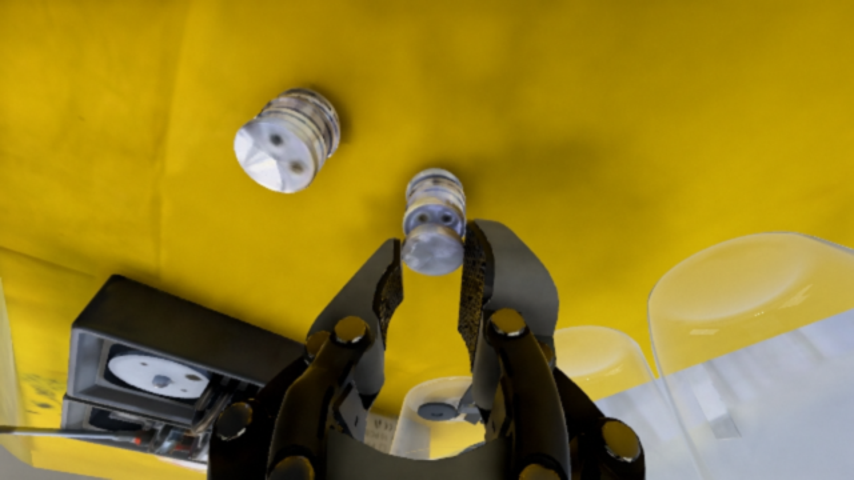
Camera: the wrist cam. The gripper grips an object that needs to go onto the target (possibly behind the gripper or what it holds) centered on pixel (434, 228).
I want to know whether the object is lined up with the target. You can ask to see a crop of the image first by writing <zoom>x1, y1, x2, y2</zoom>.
<zoom>360, 170, 500, 310</zoom>
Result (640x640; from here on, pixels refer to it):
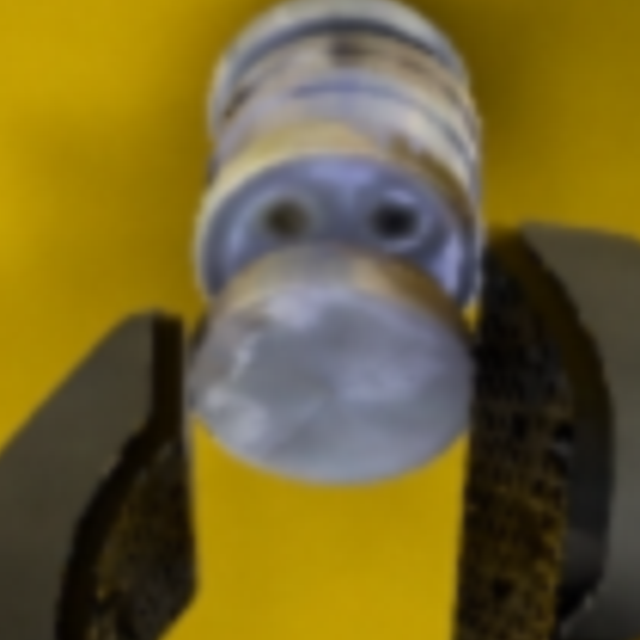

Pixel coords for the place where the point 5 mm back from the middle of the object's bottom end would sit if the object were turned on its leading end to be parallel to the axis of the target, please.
[335, 379]

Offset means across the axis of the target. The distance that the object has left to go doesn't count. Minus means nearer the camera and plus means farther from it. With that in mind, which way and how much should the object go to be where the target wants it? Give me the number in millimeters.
-5.8 mm

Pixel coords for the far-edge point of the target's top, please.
[336, 375]

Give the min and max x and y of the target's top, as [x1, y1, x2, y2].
[192, 148, 485, 374]

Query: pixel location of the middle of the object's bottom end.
[336, 339]

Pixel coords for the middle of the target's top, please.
[339, 268]

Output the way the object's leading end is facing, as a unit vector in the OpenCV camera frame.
[0.05, -0.69, 0.72]

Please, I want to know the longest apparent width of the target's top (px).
293

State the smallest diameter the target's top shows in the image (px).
226

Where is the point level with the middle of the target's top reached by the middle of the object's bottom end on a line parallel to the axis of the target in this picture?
[336, 318]

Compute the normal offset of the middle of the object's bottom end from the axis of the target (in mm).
5.8
